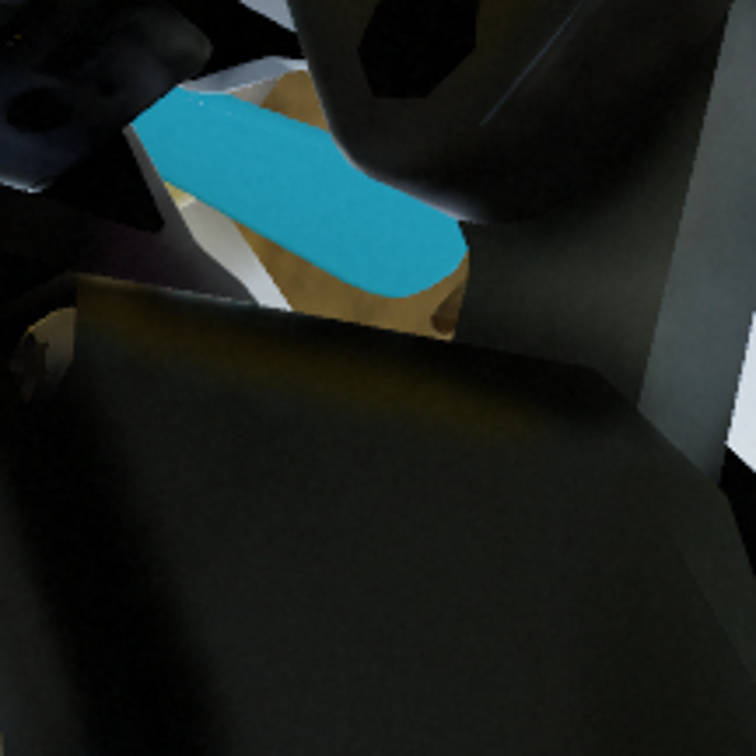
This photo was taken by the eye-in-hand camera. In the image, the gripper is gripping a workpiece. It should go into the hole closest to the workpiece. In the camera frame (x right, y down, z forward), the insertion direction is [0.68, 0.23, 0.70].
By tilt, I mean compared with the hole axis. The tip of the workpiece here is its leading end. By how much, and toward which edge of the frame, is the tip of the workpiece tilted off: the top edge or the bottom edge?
6° toward the bottom edge

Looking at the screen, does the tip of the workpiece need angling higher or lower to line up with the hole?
Higher

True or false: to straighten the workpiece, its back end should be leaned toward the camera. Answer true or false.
true

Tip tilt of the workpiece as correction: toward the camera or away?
As correction, the tip should be tilted 7° away from the camera.

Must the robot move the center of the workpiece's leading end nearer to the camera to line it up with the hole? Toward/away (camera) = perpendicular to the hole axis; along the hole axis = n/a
No

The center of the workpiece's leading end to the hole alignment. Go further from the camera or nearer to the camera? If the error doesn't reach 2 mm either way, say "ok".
Further

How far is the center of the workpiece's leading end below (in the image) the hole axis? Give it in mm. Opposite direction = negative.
-3

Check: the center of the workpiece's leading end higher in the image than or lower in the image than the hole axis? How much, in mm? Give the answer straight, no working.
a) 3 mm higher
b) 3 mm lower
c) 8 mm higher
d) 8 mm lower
a

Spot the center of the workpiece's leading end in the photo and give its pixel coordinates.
(451, 259)

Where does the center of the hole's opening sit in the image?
(478, 285)

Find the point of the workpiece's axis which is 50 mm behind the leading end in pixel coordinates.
(239, 163)

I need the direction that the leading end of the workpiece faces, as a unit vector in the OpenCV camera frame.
[0.72, 0.34, 0.60]

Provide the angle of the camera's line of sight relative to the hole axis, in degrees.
33°

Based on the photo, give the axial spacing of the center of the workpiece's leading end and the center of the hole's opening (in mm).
19 mm

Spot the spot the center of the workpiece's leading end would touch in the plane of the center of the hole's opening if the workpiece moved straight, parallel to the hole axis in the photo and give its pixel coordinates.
(507, 275)

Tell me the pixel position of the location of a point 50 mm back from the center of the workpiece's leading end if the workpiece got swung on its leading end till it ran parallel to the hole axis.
(255, 202)

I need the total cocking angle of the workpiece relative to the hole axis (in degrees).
9°
